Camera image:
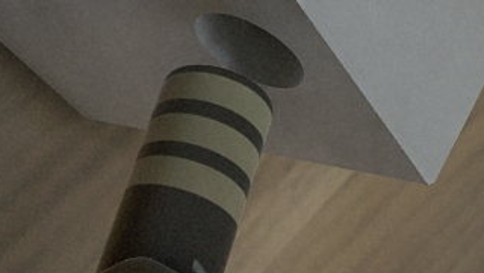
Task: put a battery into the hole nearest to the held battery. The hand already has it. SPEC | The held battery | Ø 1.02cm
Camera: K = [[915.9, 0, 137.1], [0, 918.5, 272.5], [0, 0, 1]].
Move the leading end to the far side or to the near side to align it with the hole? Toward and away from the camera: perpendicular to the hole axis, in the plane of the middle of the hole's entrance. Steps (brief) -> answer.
Leading end at (222, 86), hole at (248, 52)
Gap along the axis ≈ 5.0 mm
Pushed straight in, it lands at (248, 39)
Its miss has a component of 10.5 px to the near side
Scale that way ≈ 4.63 px/mm
Offset = 10.5 / 4.63 = 2.3 mm
=> far side
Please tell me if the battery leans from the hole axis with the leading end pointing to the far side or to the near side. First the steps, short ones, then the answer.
If it were straight, the battery would be seen about 69° from end-on
It's seen about 60° from end-on
Its back end leans 69 - 60 = 9° to the near side, so its leading end points to the far side
=> far side
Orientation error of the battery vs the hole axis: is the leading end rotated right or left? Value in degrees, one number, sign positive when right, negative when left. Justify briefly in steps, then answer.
Leading end at (222, 86)
10 mm back along its center line: (189, 184)
If it were straight, that would be at (168, 181)
The difference has a component of 19.4 px right
At about 11.51 px/mm, that's 19.4 / 11.51 = 1.7 mm
Its back end leans asin(1.7 / 10) = 10° that way, so its leading end points left
=> -10
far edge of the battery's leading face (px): (210, 111)
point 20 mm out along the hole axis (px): (144, 237)
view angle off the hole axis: 66 deg
